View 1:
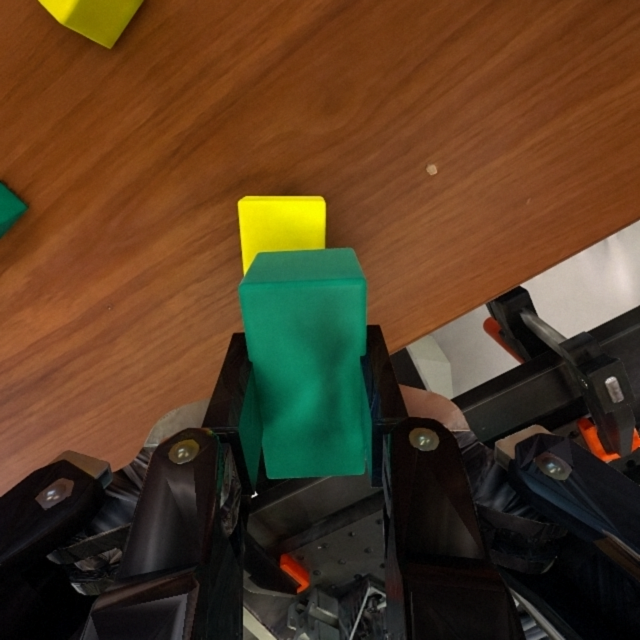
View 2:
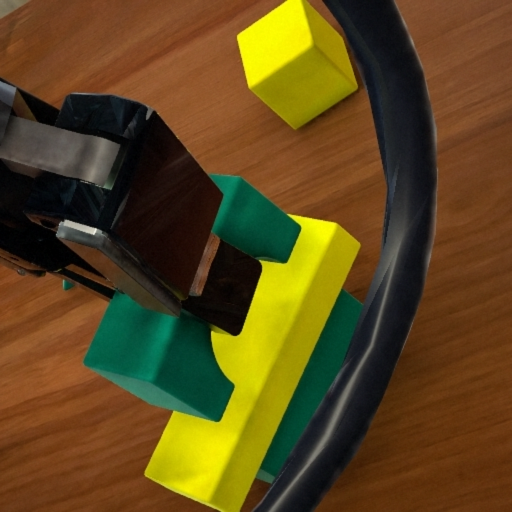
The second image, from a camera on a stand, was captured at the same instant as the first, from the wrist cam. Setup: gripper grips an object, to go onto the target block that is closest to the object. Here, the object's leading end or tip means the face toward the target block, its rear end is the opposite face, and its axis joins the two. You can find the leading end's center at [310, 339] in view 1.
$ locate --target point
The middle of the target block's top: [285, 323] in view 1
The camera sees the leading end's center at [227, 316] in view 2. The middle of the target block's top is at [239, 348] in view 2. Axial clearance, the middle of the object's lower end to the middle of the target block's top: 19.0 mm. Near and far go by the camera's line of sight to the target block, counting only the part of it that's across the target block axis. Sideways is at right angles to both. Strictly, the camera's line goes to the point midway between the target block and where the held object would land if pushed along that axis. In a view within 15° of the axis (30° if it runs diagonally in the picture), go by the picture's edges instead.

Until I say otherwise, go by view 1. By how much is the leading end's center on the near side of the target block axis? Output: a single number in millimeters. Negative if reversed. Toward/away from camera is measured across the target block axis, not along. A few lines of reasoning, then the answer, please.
View 1: leading end at [310, 339], target block at [285, 323]
View 2: leading end at [227, 316], target block at [239, 348]
Let g be the gap along the axis, d the offset away from view 1's camera, and s the offset to the right in view 1
s ≈ 9.2 mm
In view 1 it looks 3.8 mm out along the axis: 0.44 g + 0.9 d - 0.07 s = 3.8
In view 2 it looks 7.7 mm out along the axis: 0.72 g - 0.09 d - 0.69 s = 7.7
Solving: g = 19.0 mm, d = -4.3 mm
Answer: +4.3

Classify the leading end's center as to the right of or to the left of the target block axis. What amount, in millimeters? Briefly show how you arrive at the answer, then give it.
Leading end at [310, 339], target block at [285, 323]
Gap along the axis ≈ 19.0 mm
Pushed straight on, it lands at [310, 315]
Its miss has a component of 24.2 px right
Scale that way ≈ 2.64 px/mm
Offset = 24.2 / 2.64 = 9.2 mm
Answer: 9.2 mm right

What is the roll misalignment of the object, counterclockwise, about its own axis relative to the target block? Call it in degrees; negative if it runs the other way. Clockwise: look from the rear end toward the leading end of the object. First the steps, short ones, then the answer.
Across its leading end, its midline runs from [267, 341] to [354, 336]
Matched to the target block, that would run from [267, 339] to [354, 338]
So it's rolled about 3° counterclockwise
Answer: +3
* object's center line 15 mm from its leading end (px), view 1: [310, 363]
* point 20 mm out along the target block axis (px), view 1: [282, 349]
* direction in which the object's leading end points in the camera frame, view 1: [-0.02, -0.42, 0.91]
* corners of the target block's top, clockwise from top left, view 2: [267, 208], [338, 221], [207, 503], [140, 474]
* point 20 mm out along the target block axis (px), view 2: [197, 320]
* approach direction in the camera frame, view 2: [0.59, 0.45, 0.67]
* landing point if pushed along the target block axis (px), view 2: [266, 344]
